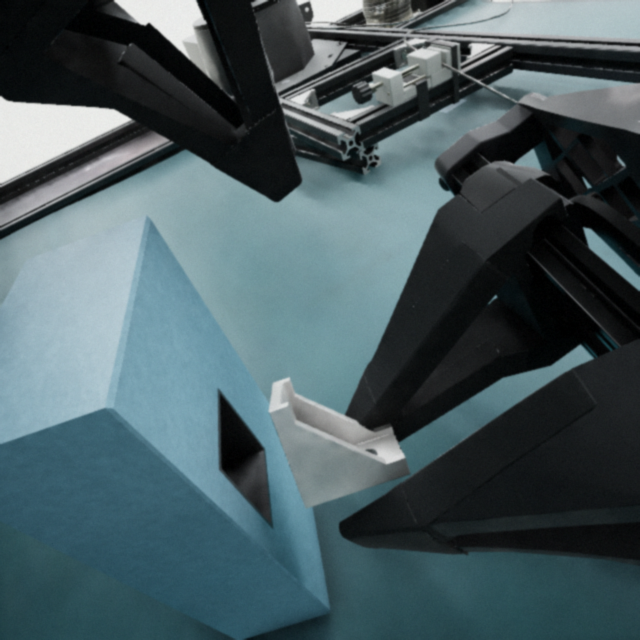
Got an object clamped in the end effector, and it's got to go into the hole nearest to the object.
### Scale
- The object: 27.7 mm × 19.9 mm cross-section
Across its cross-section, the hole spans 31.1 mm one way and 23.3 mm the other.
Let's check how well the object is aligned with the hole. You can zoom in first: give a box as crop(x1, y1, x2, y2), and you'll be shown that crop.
crop(160, 290, 420, 550)
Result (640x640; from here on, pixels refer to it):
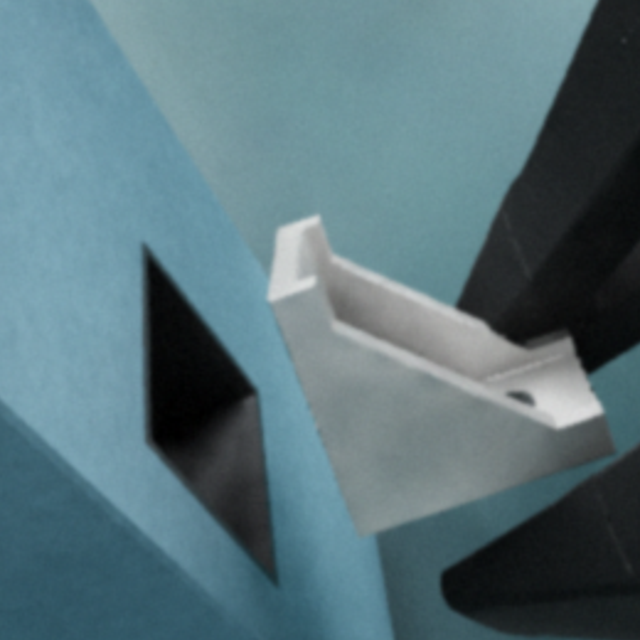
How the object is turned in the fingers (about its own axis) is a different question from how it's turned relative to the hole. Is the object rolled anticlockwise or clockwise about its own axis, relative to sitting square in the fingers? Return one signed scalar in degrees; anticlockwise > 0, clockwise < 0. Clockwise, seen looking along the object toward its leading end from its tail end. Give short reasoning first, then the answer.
Across its leading end, its midline runs from (272, 261) to (356, 482)
Square in the fingers, that would run from (274, 304) to (350, 434)
So it's rolled about 29° clockwise
=> -29
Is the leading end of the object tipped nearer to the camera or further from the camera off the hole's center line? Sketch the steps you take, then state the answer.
If it were straight, the object would be seen about 78° from end-on
It's seen about 80° from end-on
Its tail end leans 80 - 78 = 2° further from the camera, so its leading end points nearer to the camera
=> Nearer
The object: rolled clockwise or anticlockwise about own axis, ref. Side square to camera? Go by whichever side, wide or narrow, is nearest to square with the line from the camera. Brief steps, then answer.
Across its leading end, its midline runs from (272, 261) to (356, 482)
Square to the camera, that would run from (280, 250) to (353, 506)
So it's rolled about 27° anticlockwise
=> Anticlockwise
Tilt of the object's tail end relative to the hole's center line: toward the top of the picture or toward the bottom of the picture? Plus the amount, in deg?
Down, 1°
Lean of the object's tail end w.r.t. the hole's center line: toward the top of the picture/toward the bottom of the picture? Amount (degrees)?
Down, 1°
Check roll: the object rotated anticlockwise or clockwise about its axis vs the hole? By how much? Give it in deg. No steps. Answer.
Clockwise, 28°
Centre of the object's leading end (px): (315, 374)
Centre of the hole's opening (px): (211, 415)
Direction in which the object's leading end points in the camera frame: [-0.95, 0.31, 0.03]
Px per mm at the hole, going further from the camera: 2.9
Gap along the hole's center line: 12.1 mm
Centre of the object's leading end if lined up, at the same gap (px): (317, 380)
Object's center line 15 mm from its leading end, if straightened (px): (448, 330)
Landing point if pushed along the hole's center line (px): (210, 409)
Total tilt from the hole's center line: 2°
